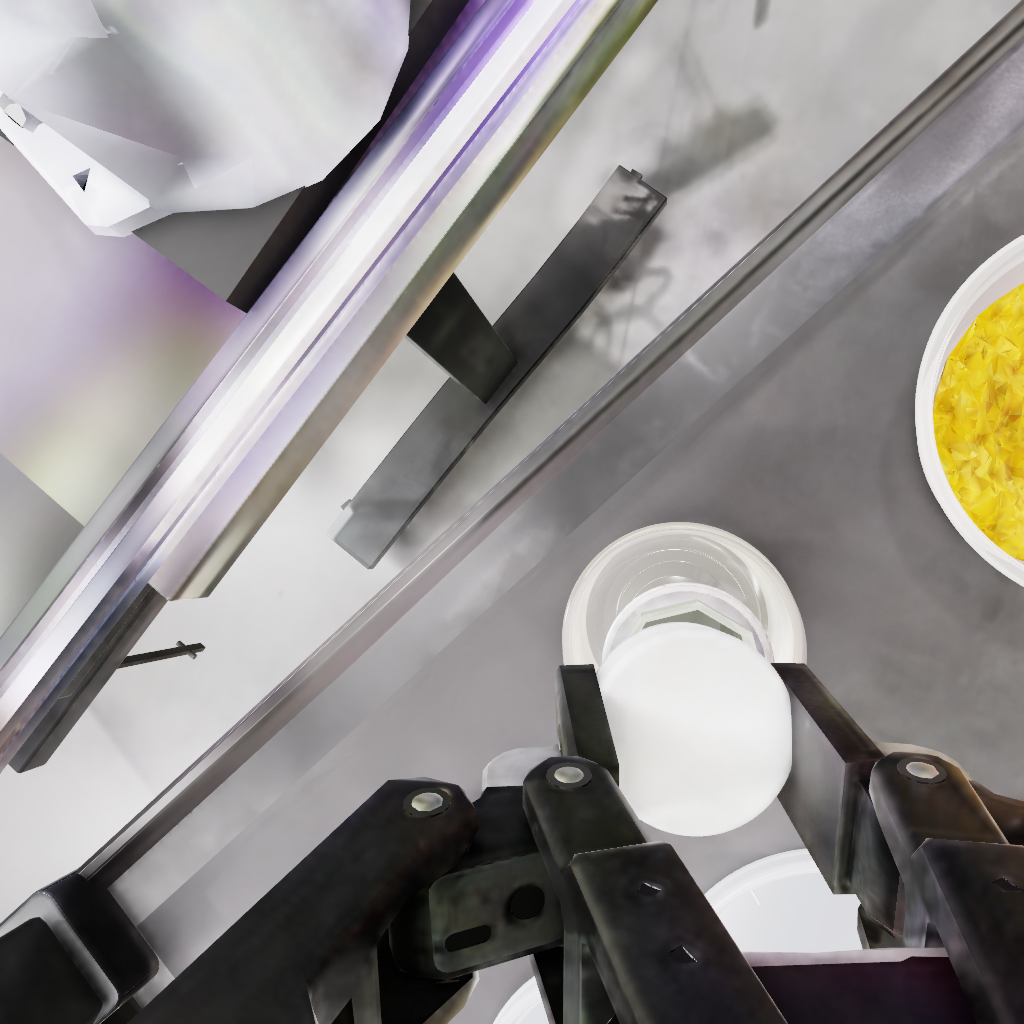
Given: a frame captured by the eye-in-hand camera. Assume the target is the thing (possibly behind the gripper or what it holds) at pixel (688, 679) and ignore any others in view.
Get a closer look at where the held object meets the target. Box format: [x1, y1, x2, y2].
[530, 530, 890, 890]
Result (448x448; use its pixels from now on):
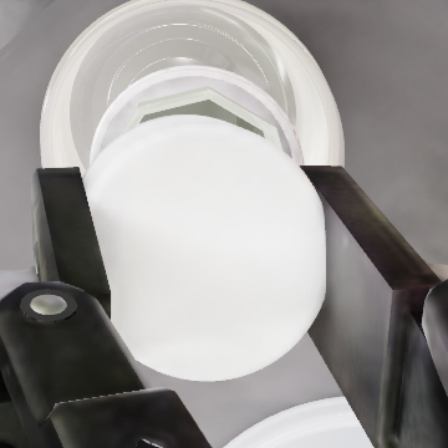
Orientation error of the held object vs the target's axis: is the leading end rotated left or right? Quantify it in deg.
left, 8.2 degrees
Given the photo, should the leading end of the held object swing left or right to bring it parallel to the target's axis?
right
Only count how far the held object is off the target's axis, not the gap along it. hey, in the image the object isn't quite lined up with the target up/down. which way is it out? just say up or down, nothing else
down
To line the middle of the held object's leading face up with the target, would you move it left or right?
right
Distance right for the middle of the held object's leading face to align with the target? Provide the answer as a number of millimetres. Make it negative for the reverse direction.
2
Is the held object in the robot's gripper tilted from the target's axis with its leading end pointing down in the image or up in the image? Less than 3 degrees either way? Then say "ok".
ok
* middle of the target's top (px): [197, 185]
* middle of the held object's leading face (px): [187, 234]
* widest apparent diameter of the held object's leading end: 243 px
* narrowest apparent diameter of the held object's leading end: 235 px
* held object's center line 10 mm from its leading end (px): [200, 245]
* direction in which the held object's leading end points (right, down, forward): [0.01, 0.08, 1.00]
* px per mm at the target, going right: 6.7
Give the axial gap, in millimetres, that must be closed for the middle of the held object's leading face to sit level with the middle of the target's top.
Can't tell exactly from nearly end-on: probably 3 to 21 mm. A side view would settle it.
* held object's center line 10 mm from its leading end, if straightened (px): [189, 247]
